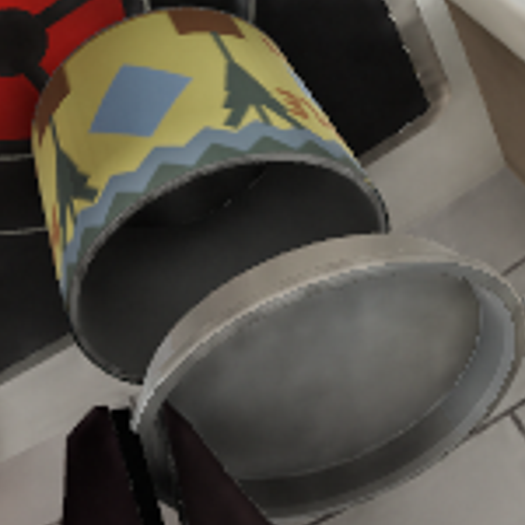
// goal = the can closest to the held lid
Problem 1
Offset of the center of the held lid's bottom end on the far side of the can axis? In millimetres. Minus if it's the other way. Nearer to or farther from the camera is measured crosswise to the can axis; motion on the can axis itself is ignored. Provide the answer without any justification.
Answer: -4
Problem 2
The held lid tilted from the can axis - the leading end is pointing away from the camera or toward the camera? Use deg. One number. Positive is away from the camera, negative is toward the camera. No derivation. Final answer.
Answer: 5
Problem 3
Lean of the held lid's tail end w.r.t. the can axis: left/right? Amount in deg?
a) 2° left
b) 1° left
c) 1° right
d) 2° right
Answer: a
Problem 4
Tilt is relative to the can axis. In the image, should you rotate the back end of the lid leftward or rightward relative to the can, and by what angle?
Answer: Rightward, 2°
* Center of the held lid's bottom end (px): (320, 370)
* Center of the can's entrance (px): (236, 287)
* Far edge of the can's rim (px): (274, 363)
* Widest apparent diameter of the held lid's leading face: 360 px
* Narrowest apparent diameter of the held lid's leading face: 209 px
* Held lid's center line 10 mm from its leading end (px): (342, 417)
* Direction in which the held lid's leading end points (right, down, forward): [-0.24, -0.47, 0.85]
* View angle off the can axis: 51°
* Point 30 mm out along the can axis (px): (293, 416)
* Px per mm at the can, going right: 5.4
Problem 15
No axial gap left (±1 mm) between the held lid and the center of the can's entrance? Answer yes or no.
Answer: No
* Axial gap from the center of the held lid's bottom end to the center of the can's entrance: 26 mm
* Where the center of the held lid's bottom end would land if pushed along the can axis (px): (266, 259)
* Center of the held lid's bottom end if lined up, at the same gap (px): (285, 399)
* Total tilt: 5°
